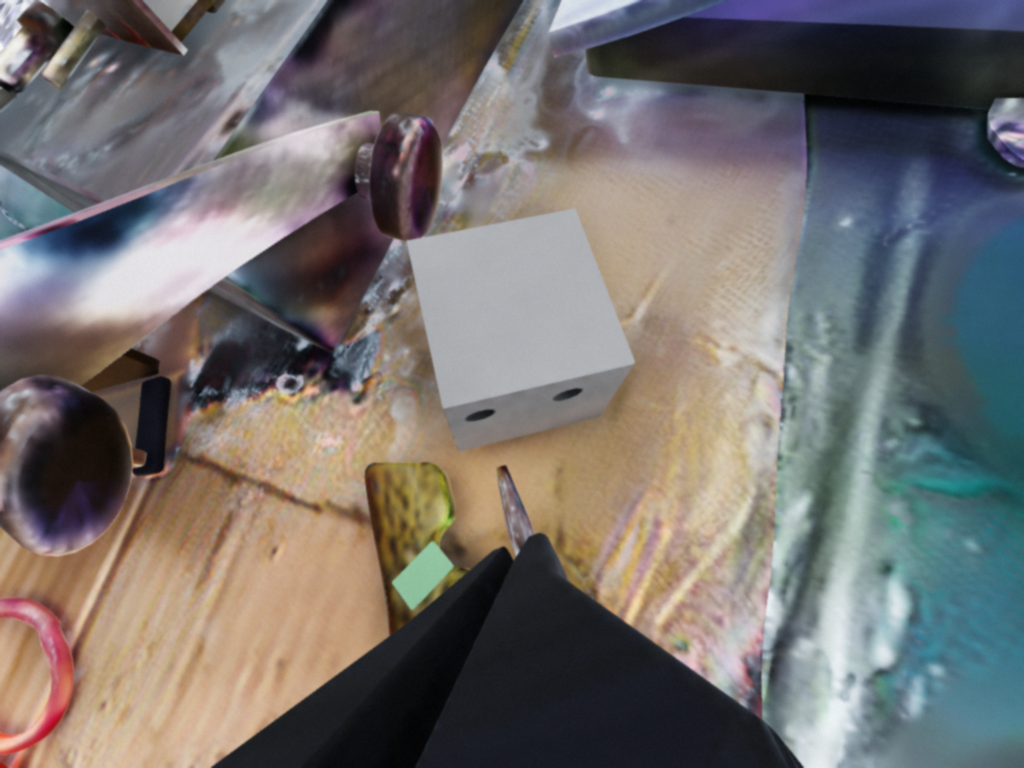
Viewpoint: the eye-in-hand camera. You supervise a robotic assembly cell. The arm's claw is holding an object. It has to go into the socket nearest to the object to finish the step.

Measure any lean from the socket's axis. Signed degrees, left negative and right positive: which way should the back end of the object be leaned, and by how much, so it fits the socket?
-3°

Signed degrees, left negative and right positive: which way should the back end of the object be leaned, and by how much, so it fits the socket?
-3°

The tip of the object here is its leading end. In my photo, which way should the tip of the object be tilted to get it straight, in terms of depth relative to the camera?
Toward the camera

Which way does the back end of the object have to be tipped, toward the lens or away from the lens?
Away from the lens

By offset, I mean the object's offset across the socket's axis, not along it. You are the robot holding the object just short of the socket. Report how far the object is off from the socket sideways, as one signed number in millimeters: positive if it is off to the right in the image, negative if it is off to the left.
+1.8 mm

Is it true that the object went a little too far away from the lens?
No

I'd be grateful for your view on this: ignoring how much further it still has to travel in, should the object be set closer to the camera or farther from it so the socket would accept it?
farther

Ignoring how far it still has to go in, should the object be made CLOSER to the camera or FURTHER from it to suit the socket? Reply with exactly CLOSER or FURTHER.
FURTHER
